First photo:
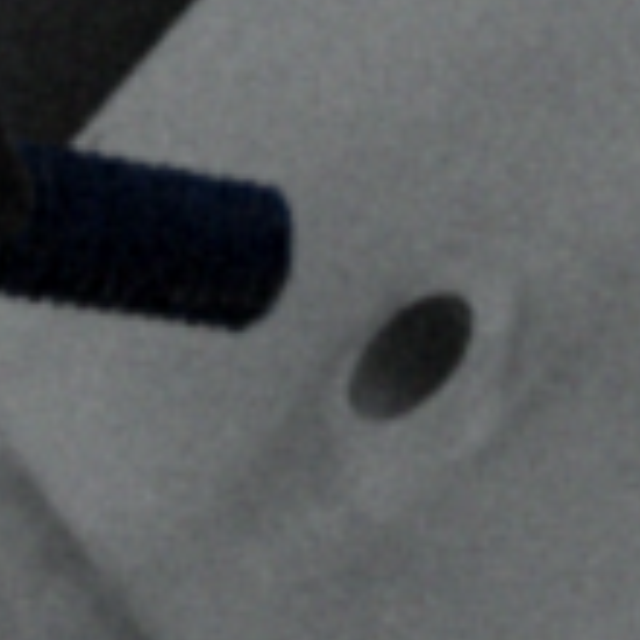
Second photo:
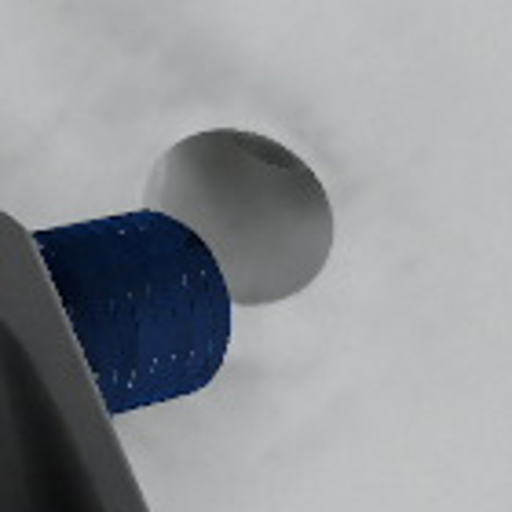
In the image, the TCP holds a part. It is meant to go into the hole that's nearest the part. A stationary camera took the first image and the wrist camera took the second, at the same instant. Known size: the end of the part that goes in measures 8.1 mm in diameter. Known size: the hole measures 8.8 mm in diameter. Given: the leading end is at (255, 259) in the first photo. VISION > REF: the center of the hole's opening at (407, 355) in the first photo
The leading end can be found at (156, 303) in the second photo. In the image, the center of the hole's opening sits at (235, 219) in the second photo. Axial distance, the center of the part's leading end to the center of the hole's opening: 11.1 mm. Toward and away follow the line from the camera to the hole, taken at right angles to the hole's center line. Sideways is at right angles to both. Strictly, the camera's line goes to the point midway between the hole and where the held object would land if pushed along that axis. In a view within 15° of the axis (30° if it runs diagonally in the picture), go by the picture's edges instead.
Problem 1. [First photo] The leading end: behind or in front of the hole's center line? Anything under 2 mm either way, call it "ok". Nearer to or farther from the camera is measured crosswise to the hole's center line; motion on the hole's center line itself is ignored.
ok
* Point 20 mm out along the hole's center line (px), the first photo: (167, 125)
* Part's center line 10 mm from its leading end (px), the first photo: (86, 230)
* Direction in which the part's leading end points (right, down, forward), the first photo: [0.92, 0.09, 0.39]
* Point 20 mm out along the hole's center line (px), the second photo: (134, 452)
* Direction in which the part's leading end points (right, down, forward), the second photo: [0.66, 0.02, 0.75]
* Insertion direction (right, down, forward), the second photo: [0.29, -0.30, 0.91]
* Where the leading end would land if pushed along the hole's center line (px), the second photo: (211, 184)
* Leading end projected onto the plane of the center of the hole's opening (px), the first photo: (382, 379)
